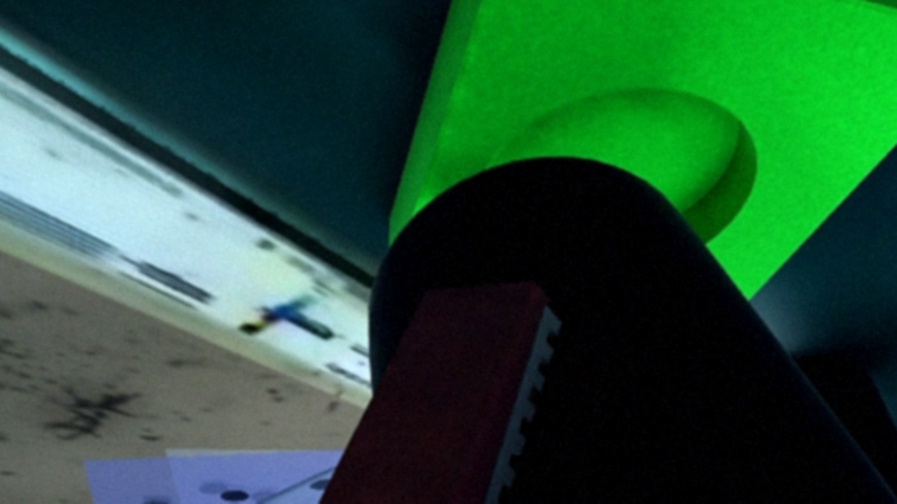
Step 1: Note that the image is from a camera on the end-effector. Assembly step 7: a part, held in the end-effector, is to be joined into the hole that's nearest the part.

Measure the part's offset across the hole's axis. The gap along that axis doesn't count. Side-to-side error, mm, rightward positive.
-23.5 mm
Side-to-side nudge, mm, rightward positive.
23.5 mm
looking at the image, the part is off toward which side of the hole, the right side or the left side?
the left side
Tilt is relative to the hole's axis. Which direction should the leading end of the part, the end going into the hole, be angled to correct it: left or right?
right
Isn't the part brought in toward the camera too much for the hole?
Yes
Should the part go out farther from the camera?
Yes
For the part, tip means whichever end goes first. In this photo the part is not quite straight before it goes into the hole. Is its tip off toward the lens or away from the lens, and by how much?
Away from the lens, 13°
